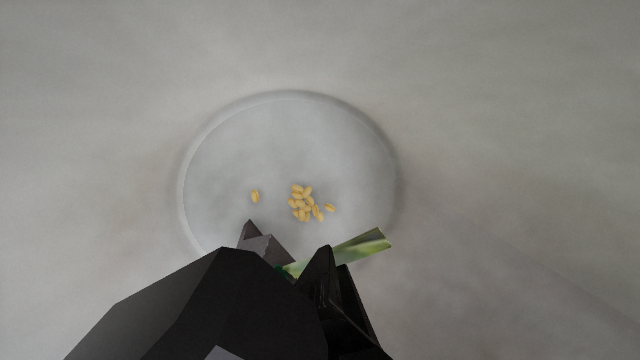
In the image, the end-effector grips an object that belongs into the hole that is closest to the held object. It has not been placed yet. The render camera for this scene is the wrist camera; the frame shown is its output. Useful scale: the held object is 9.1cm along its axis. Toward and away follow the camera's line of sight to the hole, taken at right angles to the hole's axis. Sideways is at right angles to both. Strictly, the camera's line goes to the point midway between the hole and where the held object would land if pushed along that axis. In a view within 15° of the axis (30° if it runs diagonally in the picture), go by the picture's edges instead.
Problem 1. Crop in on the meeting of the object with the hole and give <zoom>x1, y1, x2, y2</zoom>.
<zoom>250, 220, 370, 340</zoom>
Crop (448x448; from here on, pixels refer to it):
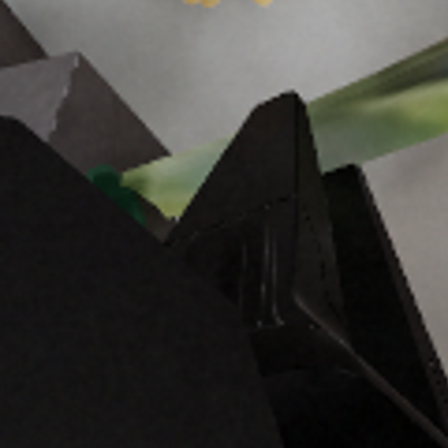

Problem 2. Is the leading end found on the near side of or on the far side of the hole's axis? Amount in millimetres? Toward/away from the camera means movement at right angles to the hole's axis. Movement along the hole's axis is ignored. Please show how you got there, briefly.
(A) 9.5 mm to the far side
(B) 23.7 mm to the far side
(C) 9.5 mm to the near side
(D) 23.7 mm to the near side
Leading end at (144, 192), hole at (117, 201)
Gap along the axis ≈ 1.4 mm
Pushed straight in, it lands at (139, 193)
Its miss has a component of 22.6 px to the far side
Scale that way ≈ 2.39 px/mm
Offset = 22.6 / 2.39 = 9.5 mm
Final answer: A

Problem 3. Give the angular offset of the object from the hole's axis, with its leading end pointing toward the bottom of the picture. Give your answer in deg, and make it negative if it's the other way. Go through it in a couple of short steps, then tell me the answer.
Leading end at (144, 192)
50 mm back along its center line: (324, 123)
If it were straight, that would be at (342, 159)
The difference has a component of 37.5 px toward the top of the picture
At about 5.01 px/mm, that's 37.5 / 5.01 = 7.5 mm
Its back end leans asin(7.5 / 50) = 9° that way, so its leading end points toward the bottom of the picture
Final answer: 9

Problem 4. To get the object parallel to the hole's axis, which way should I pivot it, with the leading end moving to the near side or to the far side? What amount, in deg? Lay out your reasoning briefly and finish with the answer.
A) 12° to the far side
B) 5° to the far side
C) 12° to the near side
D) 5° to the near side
If it were straight, the object would be seen about 58° from end-on
It's seen about 53° from end-on
Its back end leans 58 - 53 = 5° to the near side, so its leading end points to the far side
Final answer: D

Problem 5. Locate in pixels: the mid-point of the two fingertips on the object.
(301, 132)

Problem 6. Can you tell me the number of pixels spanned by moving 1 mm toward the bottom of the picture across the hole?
4.9

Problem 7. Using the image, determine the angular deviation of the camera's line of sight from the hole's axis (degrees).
56°

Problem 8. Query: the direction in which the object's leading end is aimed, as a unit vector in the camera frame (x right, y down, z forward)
[-0.83, 0.45, 0.32]

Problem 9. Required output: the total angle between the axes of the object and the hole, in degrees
11°
